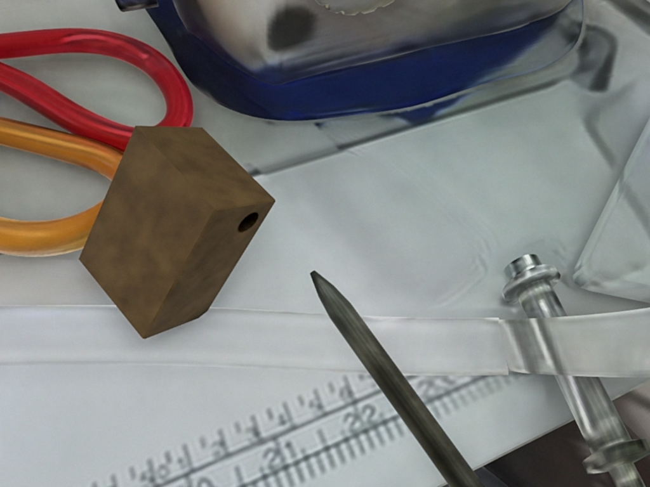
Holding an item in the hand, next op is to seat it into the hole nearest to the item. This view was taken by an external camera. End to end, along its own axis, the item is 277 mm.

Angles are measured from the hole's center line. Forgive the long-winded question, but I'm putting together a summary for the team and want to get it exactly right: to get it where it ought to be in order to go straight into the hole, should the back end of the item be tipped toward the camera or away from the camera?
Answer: Toward
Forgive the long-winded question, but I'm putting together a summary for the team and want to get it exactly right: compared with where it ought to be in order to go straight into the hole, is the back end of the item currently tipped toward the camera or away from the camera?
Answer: Away
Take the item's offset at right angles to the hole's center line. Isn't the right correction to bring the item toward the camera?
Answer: No
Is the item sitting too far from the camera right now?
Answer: No
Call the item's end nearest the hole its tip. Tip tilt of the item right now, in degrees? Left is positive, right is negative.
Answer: -9°
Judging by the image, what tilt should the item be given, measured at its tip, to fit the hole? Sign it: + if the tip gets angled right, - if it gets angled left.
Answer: -9°
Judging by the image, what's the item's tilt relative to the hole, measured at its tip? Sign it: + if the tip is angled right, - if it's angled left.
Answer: 9°
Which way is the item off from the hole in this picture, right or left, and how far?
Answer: Right, 2.9 mm
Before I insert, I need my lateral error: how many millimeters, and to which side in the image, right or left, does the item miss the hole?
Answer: 2.9 mm, right
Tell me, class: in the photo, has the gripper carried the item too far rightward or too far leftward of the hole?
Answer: It has carried it too far rightward.
